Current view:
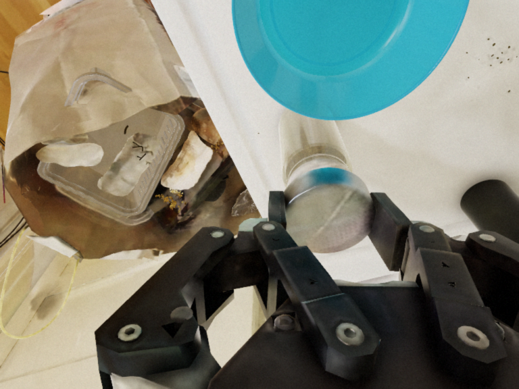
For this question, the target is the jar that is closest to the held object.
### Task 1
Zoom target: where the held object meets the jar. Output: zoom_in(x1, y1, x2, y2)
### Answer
zoom_in(230, 70, 400, 240)
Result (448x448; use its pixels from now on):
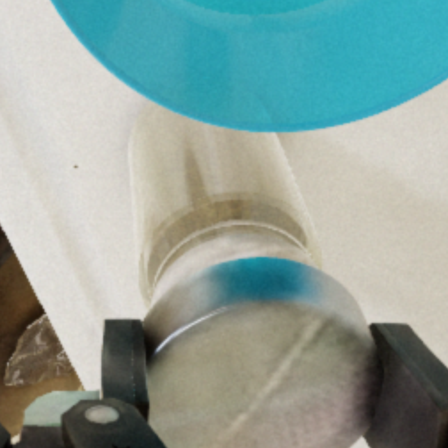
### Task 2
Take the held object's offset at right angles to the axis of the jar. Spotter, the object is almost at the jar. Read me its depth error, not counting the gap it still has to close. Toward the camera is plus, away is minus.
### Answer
+6.6 mm
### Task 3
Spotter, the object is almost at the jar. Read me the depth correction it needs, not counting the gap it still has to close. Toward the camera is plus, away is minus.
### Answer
-6.6 mm
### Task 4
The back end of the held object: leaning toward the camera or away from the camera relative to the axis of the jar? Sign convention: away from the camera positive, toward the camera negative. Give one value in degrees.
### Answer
1
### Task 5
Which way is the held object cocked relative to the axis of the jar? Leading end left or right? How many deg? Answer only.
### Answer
Right, 1°
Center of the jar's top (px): (241, 324)
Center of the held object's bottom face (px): (248, 352)
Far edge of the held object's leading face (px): (267, 433)
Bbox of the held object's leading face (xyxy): [133, 255, 366, 435]
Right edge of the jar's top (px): (332, 303)
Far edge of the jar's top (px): (256, 391)
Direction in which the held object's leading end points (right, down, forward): [0.02, -0.61, 0.79]
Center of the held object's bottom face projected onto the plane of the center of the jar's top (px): (236, 299)
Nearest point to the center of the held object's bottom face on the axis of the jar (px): (253, 378)
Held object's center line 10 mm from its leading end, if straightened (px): (256, 386)
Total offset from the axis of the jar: 6.6 mm
